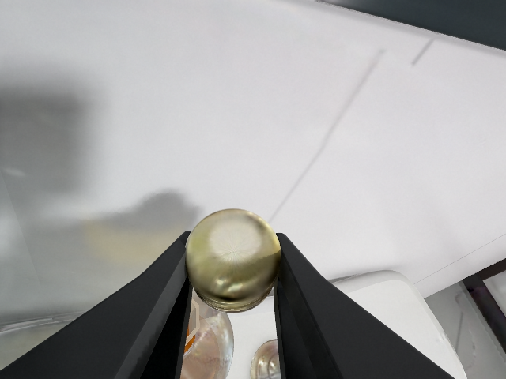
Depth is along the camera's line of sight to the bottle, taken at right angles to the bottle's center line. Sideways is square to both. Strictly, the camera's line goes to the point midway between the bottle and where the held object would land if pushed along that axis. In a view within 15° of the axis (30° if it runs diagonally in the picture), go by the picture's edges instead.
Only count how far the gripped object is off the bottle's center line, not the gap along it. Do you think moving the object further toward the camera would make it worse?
No

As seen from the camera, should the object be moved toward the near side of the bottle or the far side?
near

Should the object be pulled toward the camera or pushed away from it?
pulled

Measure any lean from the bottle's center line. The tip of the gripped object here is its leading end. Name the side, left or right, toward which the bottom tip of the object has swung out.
right

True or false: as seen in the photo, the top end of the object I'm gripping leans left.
True

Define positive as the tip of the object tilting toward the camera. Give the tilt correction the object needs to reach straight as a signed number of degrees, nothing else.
17

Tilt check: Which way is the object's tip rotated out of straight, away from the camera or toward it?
The tip is rotated 17° away from the camera.

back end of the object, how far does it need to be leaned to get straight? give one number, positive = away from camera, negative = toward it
+17°

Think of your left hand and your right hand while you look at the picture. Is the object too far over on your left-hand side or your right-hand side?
It's too far over on the right-hand side.
